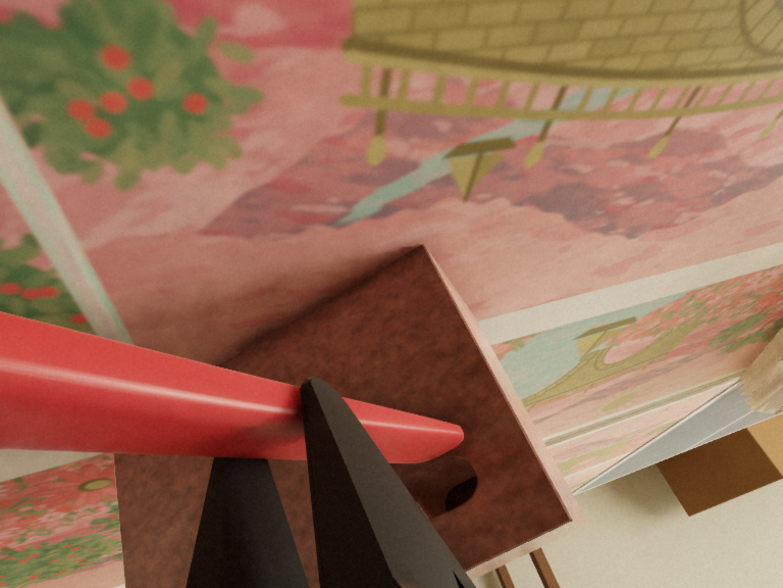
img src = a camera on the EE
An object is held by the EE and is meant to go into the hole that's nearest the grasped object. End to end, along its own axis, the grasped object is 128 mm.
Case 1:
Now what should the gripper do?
Swing the object's rear end 6 degrees up in the image, pivoting on its leading end. Shift the object 9.5 mm down in the image. Then slide it straight in.
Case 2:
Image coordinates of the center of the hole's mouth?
(436, 488)
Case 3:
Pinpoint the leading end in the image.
(443, 445)
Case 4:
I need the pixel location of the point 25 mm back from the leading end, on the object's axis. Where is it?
(399, 439)
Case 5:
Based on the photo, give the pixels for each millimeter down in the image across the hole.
4.5
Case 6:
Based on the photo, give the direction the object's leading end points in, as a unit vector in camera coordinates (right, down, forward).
[0.42, 0.30, 0.86]
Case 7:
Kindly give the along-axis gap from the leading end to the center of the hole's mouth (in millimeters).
4.1
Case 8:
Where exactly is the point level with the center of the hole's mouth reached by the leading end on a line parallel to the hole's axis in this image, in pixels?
(448, 448)
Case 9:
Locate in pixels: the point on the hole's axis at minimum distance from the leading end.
(431, 486)
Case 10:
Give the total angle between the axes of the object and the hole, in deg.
6
